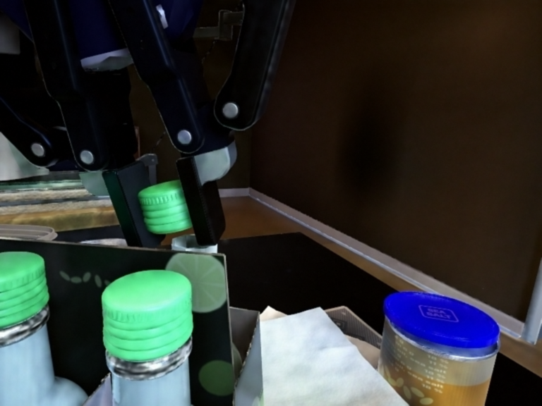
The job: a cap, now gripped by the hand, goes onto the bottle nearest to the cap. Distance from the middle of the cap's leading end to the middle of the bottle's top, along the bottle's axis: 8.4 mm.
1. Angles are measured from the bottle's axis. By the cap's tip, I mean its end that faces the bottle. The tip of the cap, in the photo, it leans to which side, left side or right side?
right
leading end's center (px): (178,223)
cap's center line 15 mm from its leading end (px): (169,190)
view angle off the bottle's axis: 70.1°
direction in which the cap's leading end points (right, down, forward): [0.17, 0.95, 0.27]
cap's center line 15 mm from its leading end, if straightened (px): (178,189)
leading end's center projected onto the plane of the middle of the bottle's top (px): (178,241)
